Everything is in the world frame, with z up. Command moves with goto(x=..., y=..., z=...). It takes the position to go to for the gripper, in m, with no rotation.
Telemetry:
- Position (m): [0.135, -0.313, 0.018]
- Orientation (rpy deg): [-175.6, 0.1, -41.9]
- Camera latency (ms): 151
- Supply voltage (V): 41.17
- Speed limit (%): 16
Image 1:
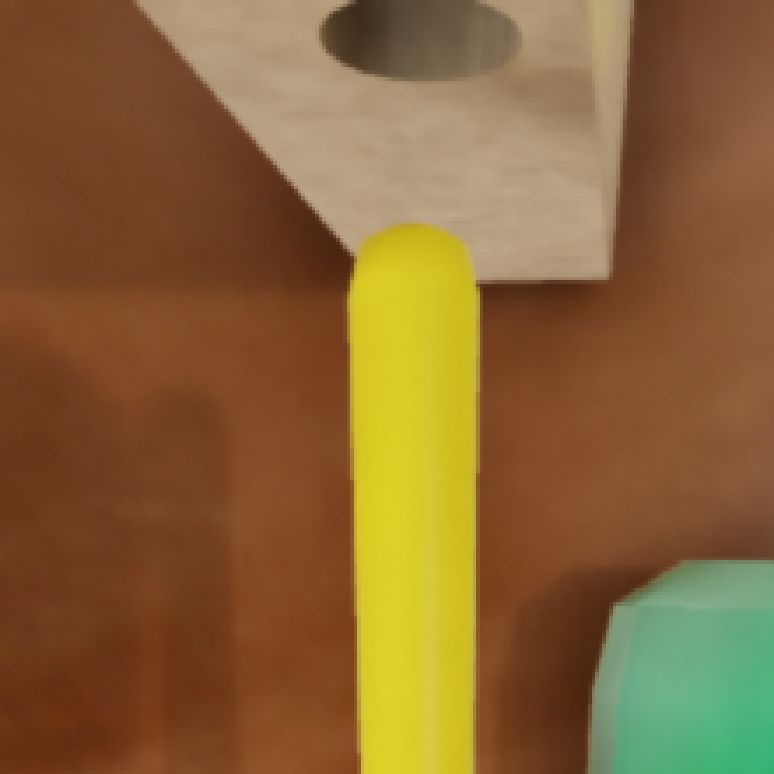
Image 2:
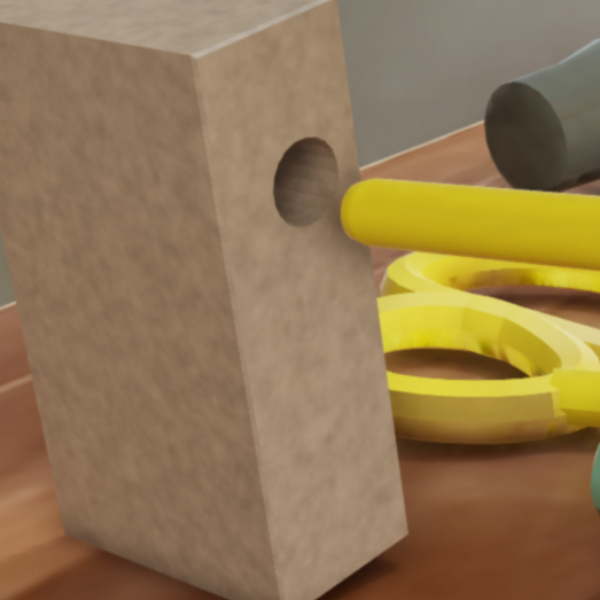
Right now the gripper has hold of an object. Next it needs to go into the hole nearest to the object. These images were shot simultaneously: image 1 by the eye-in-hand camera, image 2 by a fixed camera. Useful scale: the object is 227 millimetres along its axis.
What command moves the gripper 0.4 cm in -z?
goto(x=0.135, y=-0.313, z=0.014)
